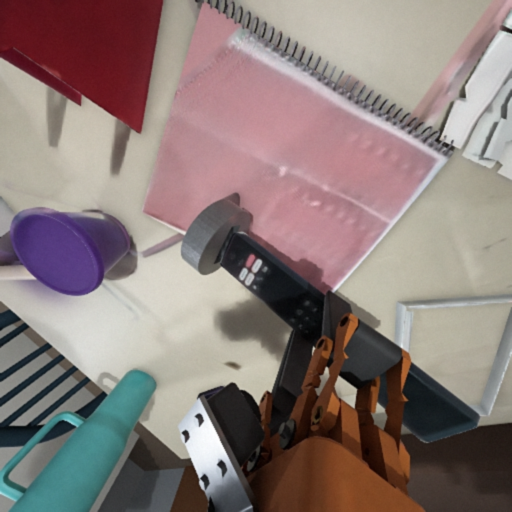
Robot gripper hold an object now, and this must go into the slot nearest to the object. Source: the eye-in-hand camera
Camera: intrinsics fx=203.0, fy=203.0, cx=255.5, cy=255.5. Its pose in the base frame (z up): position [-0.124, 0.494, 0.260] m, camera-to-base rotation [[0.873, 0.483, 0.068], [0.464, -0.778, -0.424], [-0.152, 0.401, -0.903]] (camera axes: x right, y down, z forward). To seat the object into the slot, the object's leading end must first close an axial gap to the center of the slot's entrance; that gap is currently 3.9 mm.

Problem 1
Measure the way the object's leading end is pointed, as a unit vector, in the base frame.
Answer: [-0.93, 0.01, -0.37]
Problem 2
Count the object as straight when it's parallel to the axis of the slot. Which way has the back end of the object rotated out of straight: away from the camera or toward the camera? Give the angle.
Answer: Toward the camera, 3°
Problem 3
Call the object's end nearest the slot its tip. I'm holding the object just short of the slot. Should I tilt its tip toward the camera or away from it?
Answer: Toward the camera.
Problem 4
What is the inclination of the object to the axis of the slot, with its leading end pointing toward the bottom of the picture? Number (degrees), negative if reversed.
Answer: -2
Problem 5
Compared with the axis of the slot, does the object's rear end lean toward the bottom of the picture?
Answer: yes
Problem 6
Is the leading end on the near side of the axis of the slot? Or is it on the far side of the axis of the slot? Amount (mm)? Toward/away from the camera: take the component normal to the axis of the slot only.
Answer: Hard to tell from this view: probably between 8 mm to the near side and 5 mm to the far side. I'd look again from closer, or from another side.
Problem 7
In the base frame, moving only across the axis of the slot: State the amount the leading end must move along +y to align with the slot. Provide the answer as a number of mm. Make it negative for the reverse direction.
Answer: 0
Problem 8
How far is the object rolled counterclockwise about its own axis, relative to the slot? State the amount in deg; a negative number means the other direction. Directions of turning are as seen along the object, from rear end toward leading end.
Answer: 7
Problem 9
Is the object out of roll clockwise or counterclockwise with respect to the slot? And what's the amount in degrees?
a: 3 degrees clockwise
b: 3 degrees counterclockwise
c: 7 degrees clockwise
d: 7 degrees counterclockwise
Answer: d
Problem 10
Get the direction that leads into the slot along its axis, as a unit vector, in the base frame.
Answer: [-0.95, 0.00, -0.31]
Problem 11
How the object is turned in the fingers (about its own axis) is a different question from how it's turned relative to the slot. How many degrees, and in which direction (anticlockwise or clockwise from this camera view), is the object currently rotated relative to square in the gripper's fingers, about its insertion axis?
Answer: 6°, anticlockwise
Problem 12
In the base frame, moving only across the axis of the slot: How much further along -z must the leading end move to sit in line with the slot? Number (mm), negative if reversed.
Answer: 0
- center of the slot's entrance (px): (226, 244)
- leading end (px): (229, 247)
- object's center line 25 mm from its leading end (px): (247, 261)
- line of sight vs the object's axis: 67 degrees
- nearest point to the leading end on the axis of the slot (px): (229, 247)
